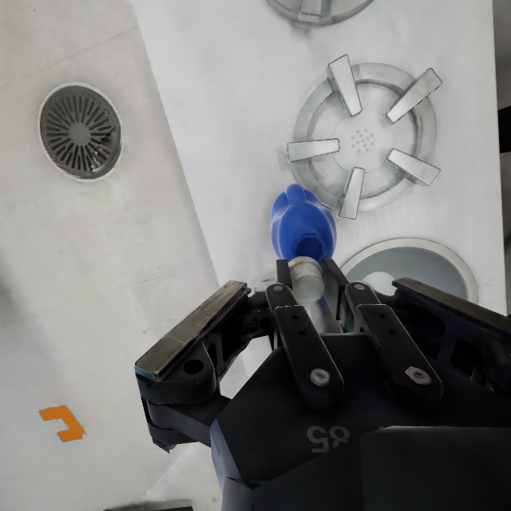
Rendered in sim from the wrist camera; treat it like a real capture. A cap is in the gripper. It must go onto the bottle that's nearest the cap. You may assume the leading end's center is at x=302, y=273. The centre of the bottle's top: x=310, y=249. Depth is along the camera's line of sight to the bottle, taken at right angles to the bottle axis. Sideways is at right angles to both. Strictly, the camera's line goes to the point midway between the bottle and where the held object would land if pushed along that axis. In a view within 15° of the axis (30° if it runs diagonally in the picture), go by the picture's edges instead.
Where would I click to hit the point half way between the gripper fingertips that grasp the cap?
x=303, y=272

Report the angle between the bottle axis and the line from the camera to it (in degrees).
15 degrees

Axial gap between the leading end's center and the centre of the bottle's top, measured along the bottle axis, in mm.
Unclear from this far: about 0 to 10 mm. A closer look would help.

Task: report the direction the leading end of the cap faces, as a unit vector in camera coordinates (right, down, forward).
[0.02, -0.34, 0.94]

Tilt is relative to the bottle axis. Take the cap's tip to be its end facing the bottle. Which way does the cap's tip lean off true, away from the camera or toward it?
Toward

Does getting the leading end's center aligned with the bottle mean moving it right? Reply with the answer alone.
yes

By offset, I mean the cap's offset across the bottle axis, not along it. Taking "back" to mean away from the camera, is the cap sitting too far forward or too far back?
too far back

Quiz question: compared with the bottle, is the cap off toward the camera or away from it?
Away from it

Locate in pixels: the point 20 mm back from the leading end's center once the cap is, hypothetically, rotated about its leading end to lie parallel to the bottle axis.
x=305, y=284

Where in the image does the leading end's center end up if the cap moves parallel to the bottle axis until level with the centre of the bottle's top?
x=301, y=271
